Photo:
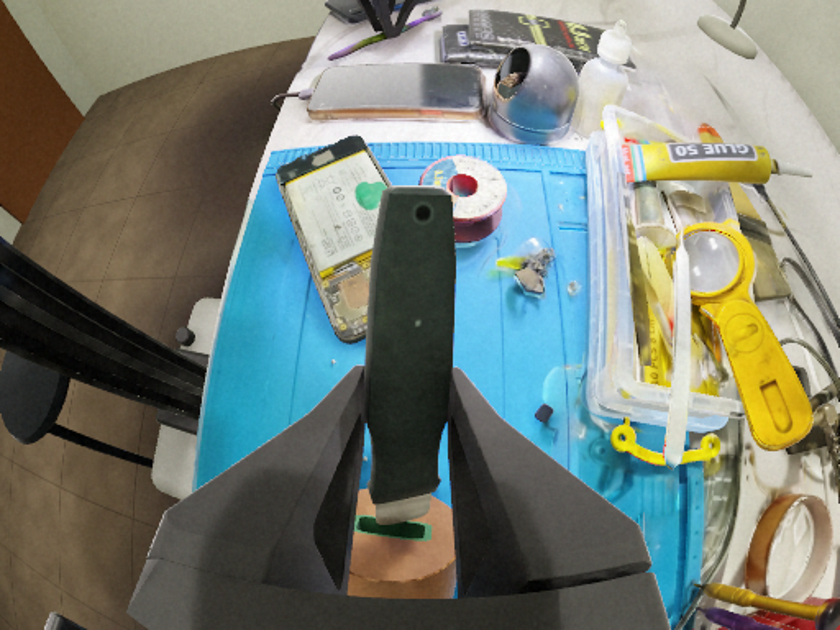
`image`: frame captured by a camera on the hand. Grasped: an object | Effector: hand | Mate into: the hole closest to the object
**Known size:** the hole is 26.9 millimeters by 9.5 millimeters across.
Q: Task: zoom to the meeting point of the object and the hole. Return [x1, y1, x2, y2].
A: [220, 220, 580, 580]
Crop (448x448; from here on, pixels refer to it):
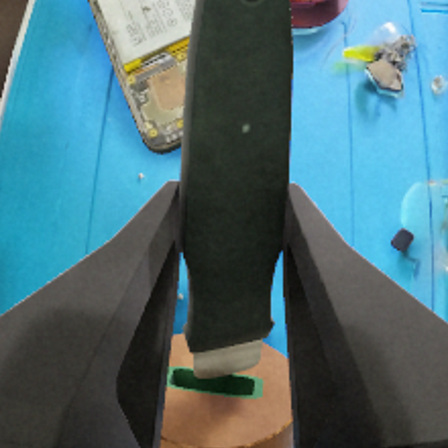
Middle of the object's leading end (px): (227, 374)
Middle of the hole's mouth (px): (212, 382)
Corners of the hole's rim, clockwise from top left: (174, 367), (255, 377), (252, 397), (167, 385)
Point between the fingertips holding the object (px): (232, 201)
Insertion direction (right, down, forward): [-0.06, 0.98, 0.20]
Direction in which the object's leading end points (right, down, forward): [-0.05, 0.92, 0.38]
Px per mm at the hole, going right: 3.1
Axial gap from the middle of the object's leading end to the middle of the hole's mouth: 5.1 mm
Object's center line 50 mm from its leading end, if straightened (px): (234, 234)
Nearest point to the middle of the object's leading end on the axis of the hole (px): (212, 370)
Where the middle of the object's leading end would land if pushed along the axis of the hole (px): (226, 385)
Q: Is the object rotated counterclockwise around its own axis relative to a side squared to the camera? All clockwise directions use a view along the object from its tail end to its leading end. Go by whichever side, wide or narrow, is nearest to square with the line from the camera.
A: Yes
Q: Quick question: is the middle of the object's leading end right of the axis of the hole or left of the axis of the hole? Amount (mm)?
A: Right, 4.6 mm
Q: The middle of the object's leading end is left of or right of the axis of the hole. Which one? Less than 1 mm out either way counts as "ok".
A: Right
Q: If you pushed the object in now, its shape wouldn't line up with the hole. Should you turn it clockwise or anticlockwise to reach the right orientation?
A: Turn it clockwise.
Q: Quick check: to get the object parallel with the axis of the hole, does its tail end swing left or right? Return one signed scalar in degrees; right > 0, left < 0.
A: 1
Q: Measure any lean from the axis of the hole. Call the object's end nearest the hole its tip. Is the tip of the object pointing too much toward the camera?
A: No
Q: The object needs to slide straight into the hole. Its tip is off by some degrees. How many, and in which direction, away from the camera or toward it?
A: 11 degrees, away from the camera.
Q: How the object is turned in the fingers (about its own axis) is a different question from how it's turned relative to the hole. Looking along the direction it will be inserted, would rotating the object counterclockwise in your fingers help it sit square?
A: No
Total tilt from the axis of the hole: 11 degrees
